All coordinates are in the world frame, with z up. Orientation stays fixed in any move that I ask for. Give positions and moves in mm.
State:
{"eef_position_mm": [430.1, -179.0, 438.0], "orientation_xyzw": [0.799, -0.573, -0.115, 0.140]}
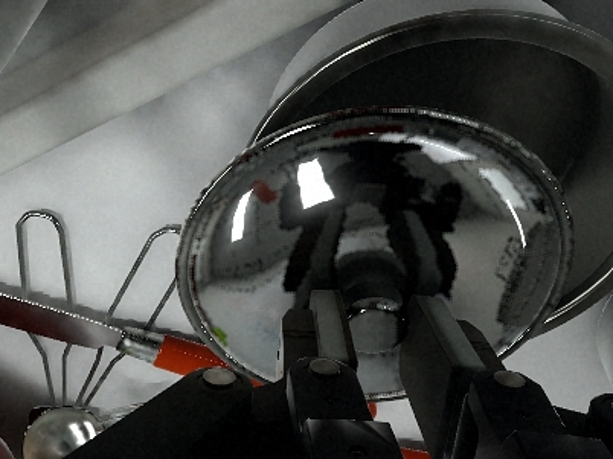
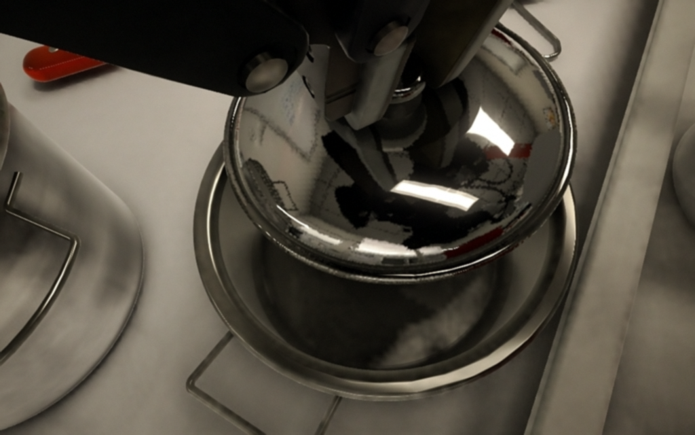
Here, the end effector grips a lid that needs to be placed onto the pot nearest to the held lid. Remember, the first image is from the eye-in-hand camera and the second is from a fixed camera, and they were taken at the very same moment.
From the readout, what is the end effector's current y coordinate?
-179.0 mm
